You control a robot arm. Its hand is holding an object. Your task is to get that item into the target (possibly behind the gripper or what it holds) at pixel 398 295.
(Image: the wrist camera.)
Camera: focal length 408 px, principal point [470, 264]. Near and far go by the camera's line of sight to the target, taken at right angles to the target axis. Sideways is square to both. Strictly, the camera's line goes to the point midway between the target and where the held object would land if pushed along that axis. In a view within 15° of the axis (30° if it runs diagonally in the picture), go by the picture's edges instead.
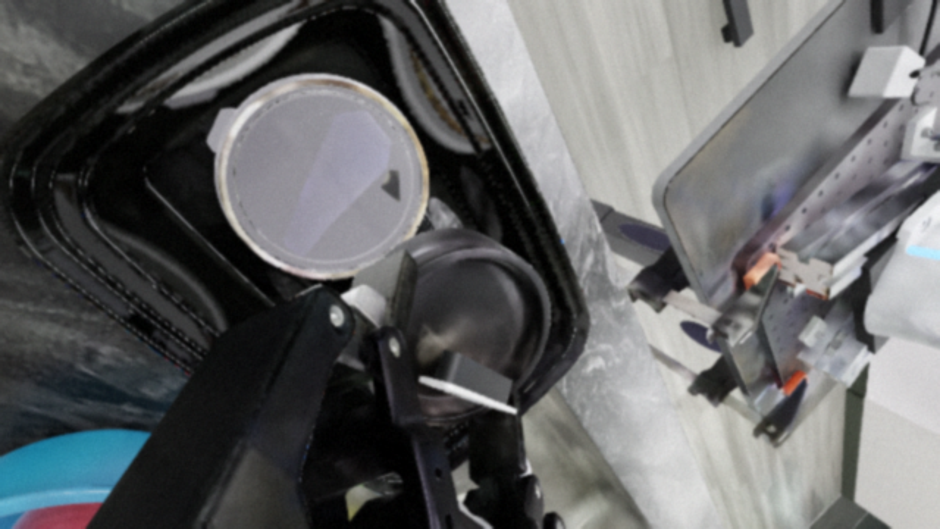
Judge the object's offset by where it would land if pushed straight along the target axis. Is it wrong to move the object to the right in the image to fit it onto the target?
Yes
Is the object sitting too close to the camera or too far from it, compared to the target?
Too far
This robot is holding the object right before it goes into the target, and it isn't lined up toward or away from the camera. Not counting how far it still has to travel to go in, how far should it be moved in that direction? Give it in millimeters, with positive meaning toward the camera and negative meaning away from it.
+15.2 mm
